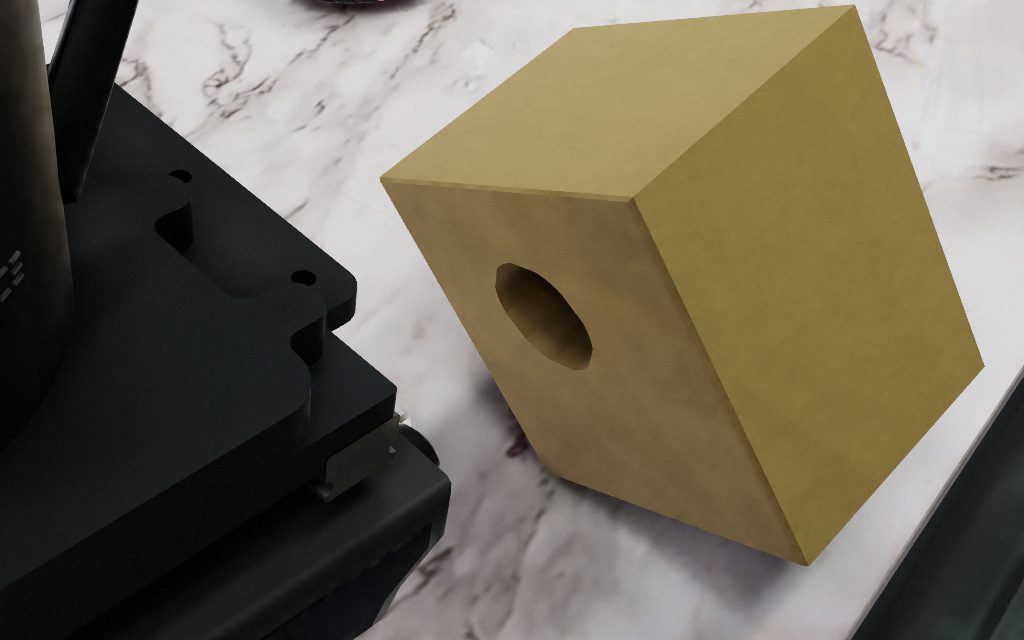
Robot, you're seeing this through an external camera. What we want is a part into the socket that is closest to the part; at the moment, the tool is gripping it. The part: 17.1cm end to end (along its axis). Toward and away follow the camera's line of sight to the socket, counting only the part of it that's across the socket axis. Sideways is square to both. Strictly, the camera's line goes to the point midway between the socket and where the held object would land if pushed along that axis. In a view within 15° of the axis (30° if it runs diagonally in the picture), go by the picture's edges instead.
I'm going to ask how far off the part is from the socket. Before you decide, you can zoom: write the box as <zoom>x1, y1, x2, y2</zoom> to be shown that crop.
<zoom>360, 250, 650, 540</zoom>
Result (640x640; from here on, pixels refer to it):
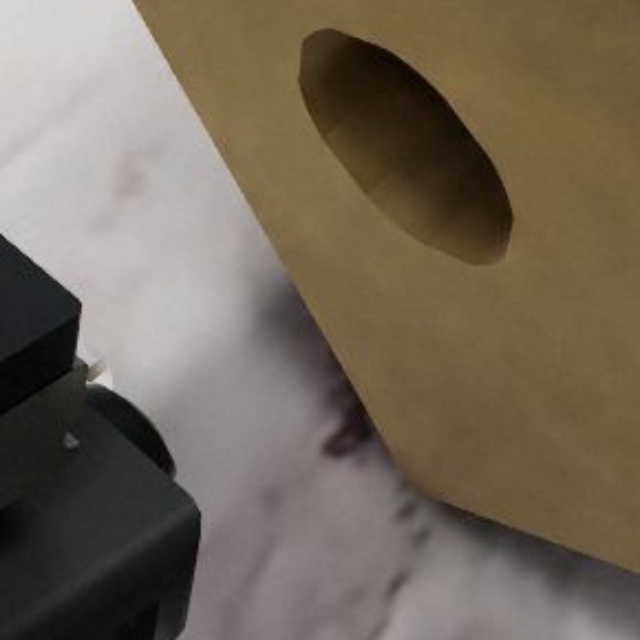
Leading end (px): x=140, y=423
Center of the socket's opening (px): x=403, y=148
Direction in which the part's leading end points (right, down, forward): [0.69, -0.62, 0.39]
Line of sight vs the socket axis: 65.2°
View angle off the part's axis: 73.5°
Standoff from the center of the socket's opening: 29.5 mm
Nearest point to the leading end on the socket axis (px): x=127, y=393
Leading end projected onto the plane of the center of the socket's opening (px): x=412, y=179
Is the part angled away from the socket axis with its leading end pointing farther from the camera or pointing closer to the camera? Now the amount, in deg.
Closer, 0.8°
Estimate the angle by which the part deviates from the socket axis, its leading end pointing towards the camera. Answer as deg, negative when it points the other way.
0.8
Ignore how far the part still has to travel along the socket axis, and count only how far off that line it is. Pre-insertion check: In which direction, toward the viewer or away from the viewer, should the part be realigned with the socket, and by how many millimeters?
Toward the viewer, 2.5 mm
